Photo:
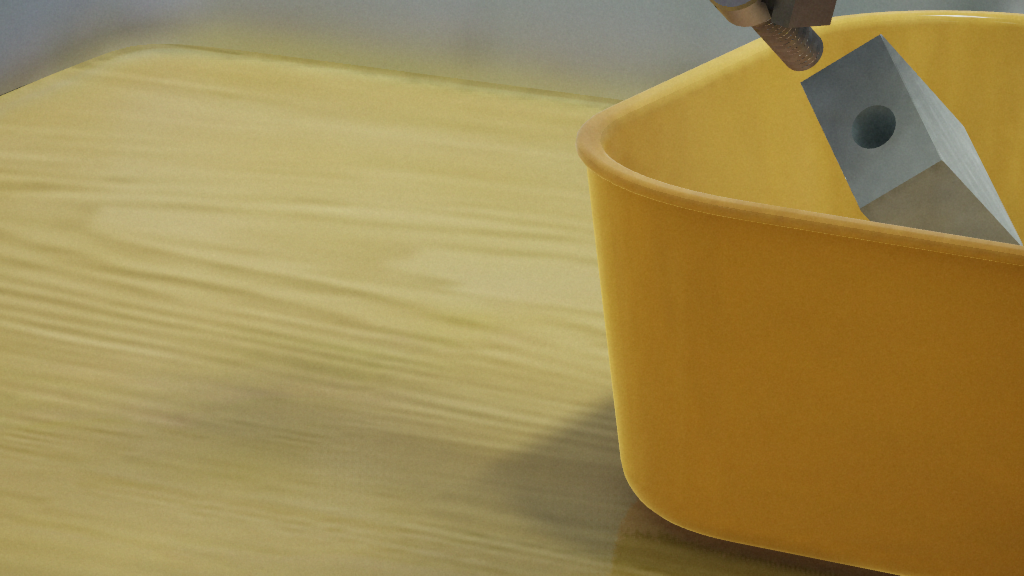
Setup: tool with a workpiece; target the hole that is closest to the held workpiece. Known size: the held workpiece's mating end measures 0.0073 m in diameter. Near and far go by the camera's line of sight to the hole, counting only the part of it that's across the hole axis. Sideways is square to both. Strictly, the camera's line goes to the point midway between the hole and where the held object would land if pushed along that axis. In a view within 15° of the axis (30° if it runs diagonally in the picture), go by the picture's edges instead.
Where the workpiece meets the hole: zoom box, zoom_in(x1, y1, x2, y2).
zoom_in(700, 0, 940, 240)
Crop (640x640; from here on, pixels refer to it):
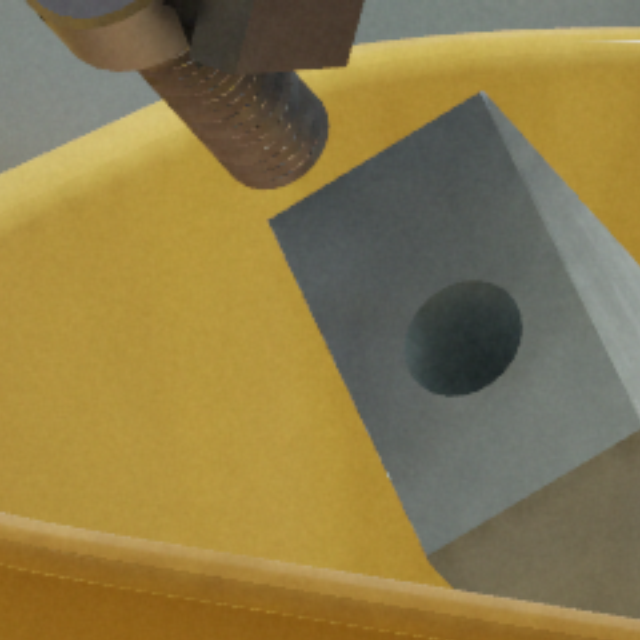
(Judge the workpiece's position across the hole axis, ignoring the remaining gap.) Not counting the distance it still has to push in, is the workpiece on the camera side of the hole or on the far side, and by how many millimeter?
On the far side, 9.2 mm.
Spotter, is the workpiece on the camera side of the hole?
No
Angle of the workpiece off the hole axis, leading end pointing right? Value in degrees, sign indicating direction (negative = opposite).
-1
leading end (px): [278, 140]
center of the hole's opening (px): [463, 338]
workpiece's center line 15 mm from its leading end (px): [186, 37]
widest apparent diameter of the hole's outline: 128 px
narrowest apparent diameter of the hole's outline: 105 px
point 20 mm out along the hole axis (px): [340, 207]
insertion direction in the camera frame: [0.45, 0.38, 0.81]
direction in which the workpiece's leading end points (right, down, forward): [0.44, 0.38, 0.81]
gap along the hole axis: 17.0 mm
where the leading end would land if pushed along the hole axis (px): [382, 252]
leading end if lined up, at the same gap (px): [359, 227]
